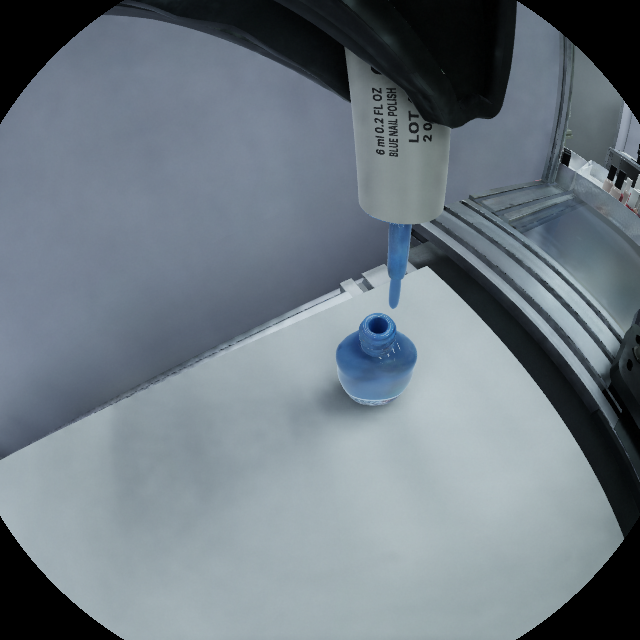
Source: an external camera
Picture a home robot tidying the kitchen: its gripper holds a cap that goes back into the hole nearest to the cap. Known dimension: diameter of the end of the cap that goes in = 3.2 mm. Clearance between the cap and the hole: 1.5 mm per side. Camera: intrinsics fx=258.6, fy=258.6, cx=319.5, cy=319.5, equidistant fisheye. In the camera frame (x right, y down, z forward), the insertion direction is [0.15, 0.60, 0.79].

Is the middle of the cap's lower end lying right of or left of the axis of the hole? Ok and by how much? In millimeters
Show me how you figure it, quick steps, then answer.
Bottom at [393, 307], hole at [378, 325]
Gap along the axis ≈ 10.2 mm
Pushed straight in, it lands at [390, 327]
Its miss has a component of 12.9 px right
Scale that way ≈ 3.08 px/mm
Offset = 12.9 / 3.08 = 4.2 mm
Answer: Right, 4.2 mm
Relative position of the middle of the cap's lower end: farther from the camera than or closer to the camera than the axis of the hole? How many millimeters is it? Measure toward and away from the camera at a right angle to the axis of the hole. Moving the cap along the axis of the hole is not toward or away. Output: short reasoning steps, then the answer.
Bottom at [393, 307], hole at [378, 325]
Gap along the axis ≈ 10.2 mm
Pushed straight in, it lands at [390, 327]
Its miss has a component of 1.1 px closer to the camera
Scale that way ≈ 2.54 px/mm
Offset = 1.1 / 2.54 = 0.4 mm
Answer: Closer, 0.4 mm
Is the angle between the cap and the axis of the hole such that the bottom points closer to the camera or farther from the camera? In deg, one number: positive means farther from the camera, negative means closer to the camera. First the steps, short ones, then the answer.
If it were straight, the cap would be seen about 40° from end-on
It's seen about 37° from end-on
Its rear end leans 40 - 37 = 3° closer to the camera, so its bottom points farther from the camera
Answer: 3
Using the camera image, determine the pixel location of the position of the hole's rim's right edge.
[387, 325]
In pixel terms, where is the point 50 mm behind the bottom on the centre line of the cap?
[402, 123]
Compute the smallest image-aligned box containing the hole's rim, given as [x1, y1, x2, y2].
[368, 317, 387, 333]
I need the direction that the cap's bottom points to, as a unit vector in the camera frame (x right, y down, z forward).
[0.16, 0.56, 0.81]
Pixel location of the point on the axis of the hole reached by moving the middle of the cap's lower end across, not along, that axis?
[378, 304]
